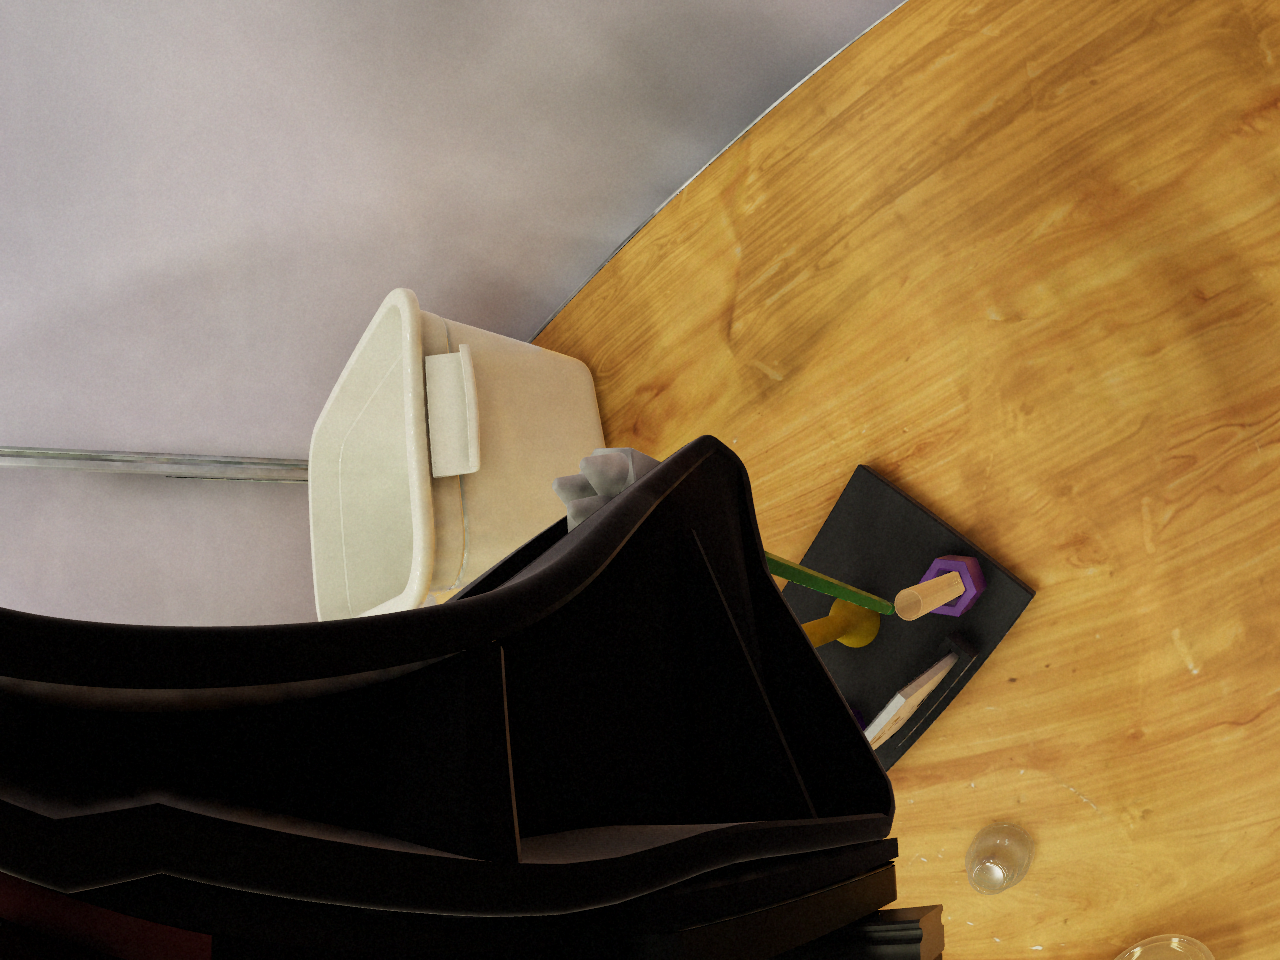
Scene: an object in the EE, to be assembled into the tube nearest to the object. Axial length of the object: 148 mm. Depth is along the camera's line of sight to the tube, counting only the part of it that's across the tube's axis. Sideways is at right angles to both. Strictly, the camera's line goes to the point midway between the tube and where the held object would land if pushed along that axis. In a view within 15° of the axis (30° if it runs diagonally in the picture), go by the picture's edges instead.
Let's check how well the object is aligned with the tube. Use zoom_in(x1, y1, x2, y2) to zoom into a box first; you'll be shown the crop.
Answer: zoom_in(840, 550, 950, 660)
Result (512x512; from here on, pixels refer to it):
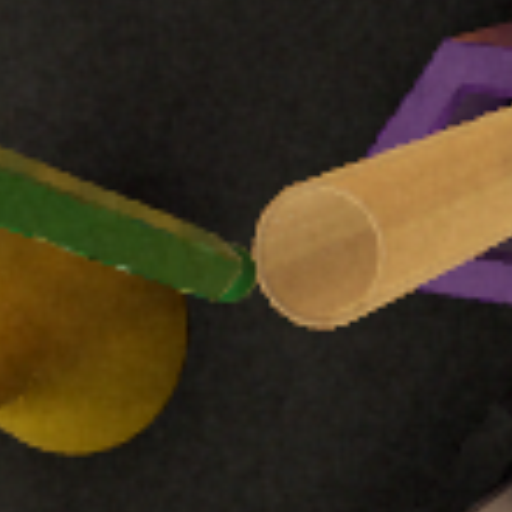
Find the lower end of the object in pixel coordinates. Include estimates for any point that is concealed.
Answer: (239, 277)
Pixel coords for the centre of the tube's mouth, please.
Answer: (320, 254)
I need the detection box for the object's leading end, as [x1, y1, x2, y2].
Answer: [215, 250, 264, 303]
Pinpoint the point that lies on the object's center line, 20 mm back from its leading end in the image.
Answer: (142, 240)
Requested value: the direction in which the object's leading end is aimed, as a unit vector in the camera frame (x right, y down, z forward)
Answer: [0.71, 0.32, 0.63]
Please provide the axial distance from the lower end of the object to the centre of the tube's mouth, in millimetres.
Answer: 15
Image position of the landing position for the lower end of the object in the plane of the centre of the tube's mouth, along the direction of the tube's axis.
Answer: (302, 250)
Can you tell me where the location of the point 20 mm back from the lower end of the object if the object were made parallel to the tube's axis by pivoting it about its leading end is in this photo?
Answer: (138, 317)
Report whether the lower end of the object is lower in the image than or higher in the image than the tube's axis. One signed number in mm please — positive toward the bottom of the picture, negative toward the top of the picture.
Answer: -1
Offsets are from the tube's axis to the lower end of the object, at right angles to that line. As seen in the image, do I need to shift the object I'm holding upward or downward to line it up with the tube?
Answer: downward
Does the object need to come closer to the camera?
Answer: Yes.
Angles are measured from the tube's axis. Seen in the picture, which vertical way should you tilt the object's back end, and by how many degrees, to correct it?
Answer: Down, 15.1°
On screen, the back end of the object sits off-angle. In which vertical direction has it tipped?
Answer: Up
